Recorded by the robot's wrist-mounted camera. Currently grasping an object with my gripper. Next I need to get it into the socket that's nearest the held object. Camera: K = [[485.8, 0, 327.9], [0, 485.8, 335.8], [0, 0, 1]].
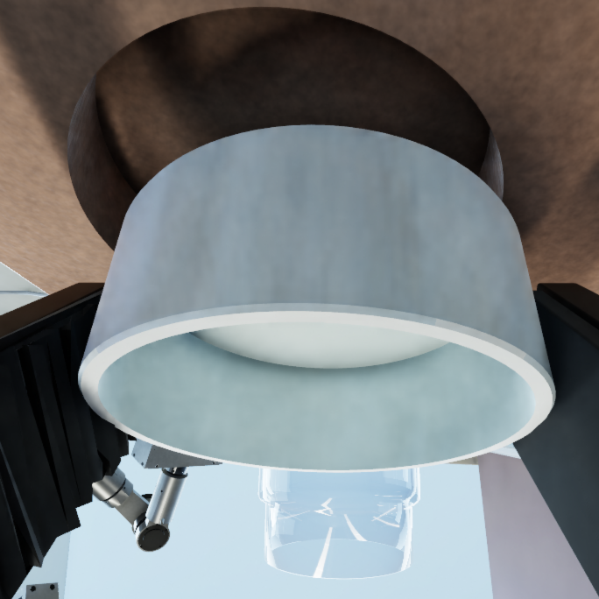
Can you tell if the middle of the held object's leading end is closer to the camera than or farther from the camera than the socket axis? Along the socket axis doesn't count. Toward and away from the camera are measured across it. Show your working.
Leading end at (321, 279), socket at (289, 224)
Gap along the axis ≈ 6.7 mm
Pushed straight in, it lands at (322, 250)
Its miss has a component of 22.7 px farther from the camera
Scale that way ≈ 3.56 px/mm
Offset = 22.7 / 3.56 = 6.4 mm
Answer: Farther
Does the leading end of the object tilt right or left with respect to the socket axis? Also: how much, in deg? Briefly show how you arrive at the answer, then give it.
Leading end at (321, 279)
20 mm back along its center line: (317, 380)
If it were straight, that would be at (316, 379)
The difference has a component of 0.8 px right
At about 6.11 px/mm, that's 0.8 / 6.11 = 0.1 mm
Its rear end leans asin(0.1 / 20) = 0° that way
Answer: 0°
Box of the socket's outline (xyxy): [67, 6, 503, 326]
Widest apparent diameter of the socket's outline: 438 px
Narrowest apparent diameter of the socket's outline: 313 px
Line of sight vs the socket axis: 49°
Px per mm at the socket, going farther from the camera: 3.8
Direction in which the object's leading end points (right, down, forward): [0.03, -0.88, 0.47]
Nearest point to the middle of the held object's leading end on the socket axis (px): (287, 255)
